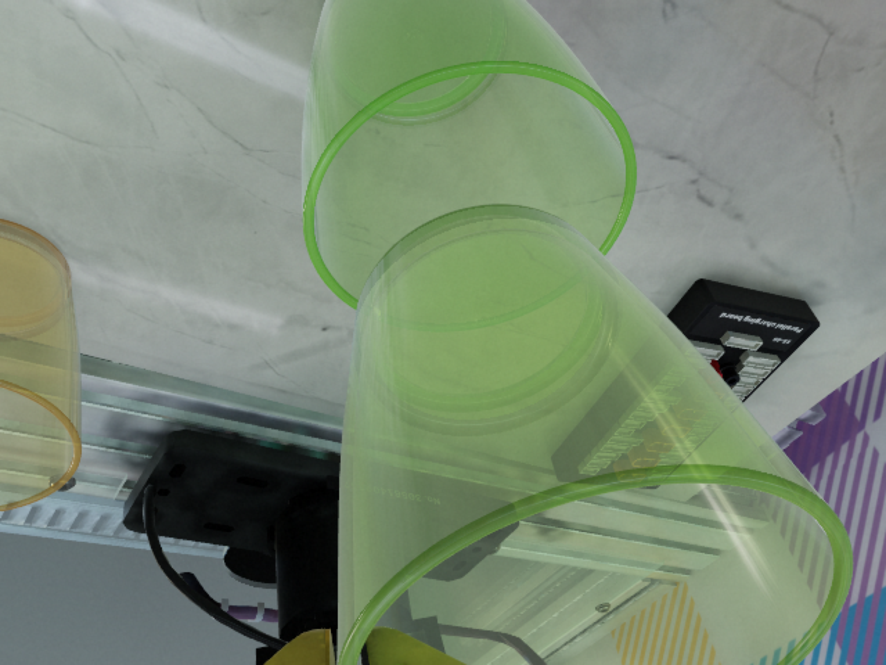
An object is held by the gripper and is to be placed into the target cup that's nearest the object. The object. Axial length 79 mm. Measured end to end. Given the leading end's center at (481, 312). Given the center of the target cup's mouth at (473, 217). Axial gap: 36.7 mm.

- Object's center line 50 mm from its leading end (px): (545, 493)
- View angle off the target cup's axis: 42.1°
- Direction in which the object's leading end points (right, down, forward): [-0.18, -0.62, 0.76]
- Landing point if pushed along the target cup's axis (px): (448, 202)
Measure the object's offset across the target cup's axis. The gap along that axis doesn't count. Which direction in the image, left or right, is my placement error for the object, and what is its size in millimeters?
Left, 5 mm
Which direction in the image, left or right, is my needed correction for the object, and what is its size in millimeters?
Right, 5 mm
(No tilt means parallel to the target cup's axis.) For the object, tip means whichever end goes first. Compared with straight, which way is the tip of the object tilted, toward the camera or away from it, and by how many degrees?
Away from the camera, 8.6°
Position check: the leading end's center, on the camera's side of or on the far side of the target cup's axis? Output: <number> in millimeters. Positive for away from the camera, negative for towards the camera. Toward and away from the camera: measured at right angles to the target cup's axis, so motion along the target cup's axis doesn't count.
-7
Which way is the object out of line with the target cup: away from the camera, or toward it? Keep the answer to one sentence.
It is out of line toward the camera.
